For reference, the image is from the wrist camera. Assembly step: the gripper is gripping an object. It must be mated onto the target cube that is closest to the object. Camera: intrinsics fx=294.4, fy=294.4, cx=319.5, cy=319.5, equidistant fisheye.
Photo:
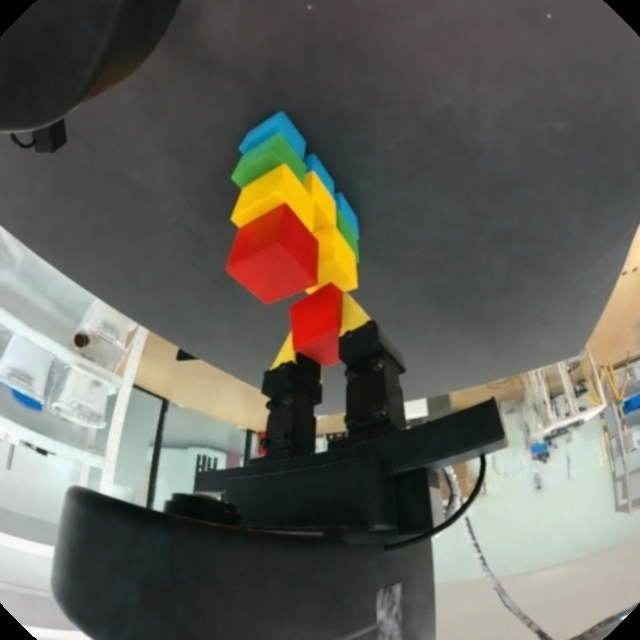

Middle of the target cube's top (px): (324, 282)
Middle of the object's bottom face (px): (325, 305)
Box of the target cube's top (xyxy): [289, 257, 358, 302]
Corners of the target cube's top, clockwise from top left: (289, 275), (335, 257), (358, 288), (316, 302)
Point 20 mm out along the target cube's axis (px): (324, 309)
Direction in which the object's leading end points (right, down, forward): [-0.10, -0.82, 0.57]
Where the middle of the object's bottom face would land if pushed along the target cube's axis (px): (325, 286)
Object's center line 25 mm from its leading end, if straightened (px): (325, 343)
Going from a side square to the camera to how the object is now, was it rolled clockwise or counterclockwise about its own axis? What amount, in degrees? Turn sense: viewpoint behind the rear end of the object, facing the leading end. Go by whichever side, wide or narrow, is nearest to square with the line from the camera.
Counterclockwise, 32.6°
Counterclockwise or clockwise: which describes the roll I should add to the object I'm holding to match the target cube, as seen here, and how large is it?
Clockwise, 8.0°.
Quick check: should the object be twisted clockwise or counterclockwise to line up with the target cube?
clockwise
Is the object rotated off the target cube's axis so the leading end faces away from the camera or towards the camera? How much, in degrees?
Away, 1.5°
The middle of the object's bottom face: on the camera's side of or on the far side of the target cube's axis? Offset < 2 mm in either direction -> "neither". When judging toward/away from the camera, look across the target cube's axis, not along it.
Far side
